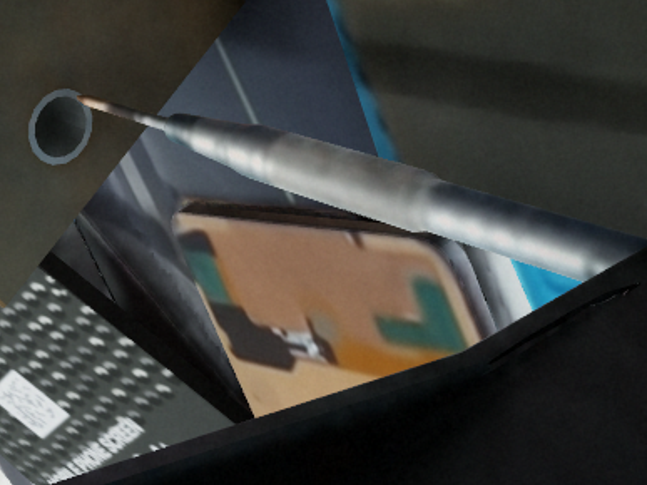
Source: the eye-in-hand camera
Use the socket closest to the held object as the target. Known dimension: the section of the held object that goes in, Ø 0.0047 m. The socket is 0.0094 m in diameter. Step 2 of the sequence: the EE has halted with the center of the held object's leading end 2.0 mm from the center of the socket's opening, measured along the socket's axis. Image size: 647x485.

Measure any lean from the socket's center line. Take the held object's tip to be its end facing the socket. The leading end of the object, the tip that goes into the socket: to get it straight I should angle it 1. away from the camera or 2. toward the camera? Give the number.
2
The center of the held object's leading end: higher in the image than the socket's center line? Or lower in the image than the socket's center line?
higher
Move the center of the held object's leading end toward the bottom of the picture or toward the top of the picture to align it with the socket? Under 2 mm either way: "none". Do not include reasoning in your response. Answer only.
down
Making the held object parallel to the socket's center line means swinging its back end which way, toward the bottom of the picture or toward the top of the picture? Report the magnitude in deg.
down, 1°
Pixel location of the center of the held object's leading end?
[77, 97]
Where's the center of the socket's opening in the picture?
[60, 126]
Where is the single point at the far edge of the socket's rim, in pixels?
[84, 135]
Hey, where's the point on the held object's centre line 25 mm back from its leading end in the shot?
[176, 127]
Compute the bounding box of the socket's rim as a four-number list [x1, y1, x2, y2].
[34, 96, 86, 157]
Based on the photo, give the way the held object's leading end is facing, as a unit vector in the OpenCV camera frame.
[-0.52, -0.15, 0.84]
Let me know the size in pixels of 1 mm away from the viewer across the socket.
5.2
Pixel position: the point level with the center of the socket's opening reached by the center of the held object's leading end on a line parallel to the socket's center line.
[69, 94]
